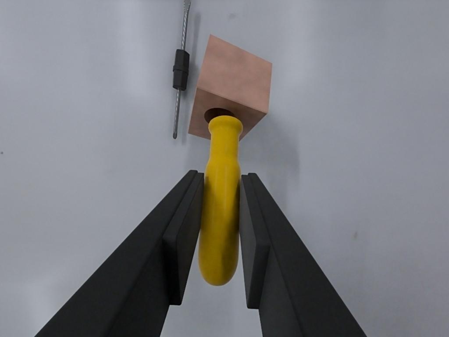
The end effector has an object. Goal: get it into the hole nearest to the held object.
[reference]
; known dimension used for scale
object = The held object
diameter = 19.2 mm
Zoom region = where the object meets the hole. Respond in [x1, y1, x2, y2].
[120, 50, 330, 260]
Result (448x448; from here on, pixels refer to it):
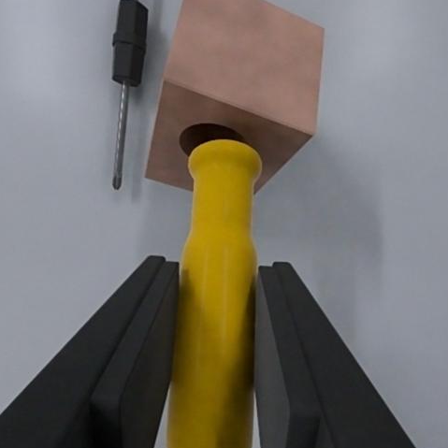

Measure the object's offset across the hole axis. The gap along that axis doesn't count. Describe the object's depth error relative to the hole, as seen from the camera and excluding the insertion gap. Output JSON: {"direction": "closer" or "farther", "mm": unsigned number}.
{"direction": "closer", "mm": 4.6}

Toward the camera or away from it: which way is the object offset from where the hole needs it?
Toward

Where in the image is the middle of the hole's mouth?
(214, 147)

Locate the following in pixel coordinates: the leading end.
(225, 159)

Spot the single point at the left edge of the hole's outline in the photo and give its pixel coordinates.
(179, 140)

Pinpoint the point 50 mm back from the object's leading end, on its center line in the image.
(213, 357)

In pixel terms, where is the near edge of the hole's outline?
(218, 124)

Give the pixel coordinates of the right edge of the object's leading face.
(260, 163)

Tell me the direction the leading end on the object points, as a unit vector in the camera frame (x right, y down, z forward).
[0.05, -0.95, 0.30]

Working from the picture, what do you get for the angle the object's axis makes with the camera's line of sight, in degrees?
56.7 degrees

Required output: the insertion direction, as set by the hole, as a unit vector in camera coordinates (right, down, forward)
[0.15, -0.94, 0.29]

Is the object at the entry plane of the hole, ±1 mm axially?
No

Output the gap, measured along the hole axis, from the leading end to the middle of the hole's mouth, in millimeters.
6.1 mm

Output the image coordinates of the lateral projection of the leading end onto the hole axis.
(211, 166)

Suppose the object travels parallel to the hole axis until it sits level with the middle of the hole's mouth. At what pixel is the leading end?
(228, 140)

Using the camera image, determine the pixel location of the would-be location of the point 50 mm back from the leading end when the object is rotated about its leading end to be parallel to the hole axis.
(191, 354)
